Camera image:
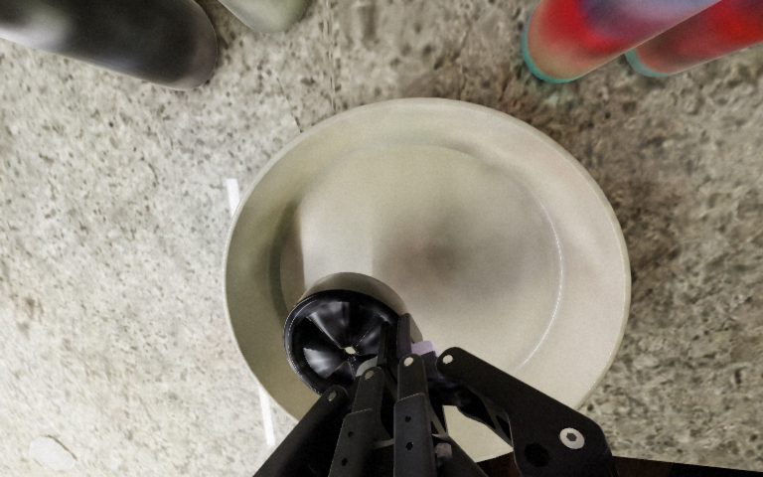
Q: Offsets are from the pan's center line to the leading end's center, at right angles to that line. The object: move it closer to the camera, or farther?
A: Closer

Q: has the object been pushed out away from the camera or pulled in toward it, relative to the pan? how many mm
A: pushed out away from the camera, 15 mm

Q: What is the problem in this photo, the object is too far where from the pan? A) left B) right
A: A

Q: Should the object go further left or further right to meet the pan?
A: right
